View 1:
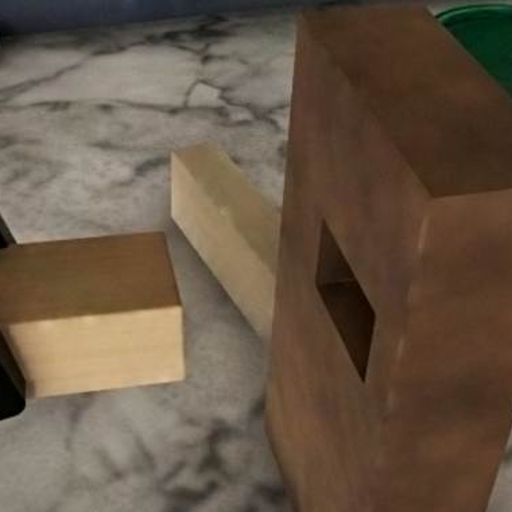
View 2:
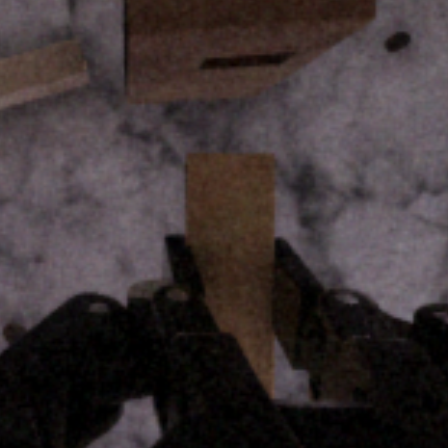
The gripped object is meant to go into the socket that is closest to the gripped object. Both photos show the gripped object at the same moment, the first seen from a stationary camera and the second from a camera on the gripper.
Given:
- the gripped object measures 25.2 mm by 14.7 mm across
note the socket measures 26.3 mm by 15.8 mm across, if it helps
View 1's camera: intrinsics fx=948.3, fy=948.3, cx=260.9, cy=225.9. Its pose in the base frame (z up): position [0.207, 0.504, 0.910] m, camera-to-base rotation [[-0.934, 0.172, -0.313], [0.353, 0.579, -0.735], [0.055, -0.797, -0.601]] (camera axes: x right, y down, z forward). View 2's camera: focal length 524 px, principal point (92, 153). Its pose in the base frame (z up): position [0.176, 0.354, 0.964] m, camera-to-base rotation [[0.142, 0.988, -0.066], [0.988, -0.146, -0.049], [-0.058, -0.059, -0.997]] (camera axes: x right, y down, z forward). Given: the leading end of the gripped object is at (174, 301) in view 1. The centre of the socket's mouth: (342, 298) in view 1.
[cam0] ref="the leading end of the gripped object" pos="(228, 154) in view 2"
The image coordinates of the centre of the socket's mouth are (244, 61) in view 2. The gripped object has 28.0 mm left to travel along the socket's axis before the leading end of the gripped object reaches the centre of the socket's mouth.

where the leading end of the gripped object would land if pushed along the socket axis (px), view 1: (329, 280)
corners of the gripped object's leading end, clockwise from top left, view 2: (186, 153), (275, 153), (269, 155), (187, 155)
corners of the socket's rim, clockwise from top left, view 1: (322, 216), (376, 314), (364, 385), (314, 284)
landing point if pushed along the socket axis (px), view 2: (222, 64)
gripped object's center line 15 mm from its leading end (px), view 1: (85, 311)
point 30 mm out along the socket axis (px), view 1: (170, 323)
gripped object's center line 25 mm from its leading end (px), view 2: (228, 236)
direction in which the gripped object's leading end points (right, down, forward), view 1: [0.98, -0.09, 0.18]

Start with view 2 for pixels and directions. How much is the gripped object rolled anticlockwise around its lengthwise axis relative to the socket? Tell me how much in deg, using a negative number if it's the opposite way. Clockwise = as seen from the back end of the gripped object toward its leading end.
9
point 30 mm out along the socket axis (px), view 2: (252, 159)

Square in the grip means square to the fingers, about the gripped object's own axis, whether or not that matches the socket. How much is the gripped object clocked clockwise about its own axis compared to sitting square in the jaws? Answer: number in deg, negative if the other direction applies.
-10

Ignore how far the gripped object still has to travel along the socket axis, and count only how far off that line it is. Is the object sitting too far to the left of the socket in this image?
Yes

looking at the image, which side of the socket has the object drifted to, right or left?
left

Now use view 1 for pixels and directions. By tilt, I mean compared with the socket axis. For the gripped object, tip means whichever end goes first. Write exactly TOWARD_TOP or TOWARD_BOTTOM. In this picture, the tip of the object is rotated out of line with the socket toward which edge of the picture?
TOWARD_BOTTOM

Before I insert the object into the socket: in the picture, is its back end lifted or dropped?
Lifted
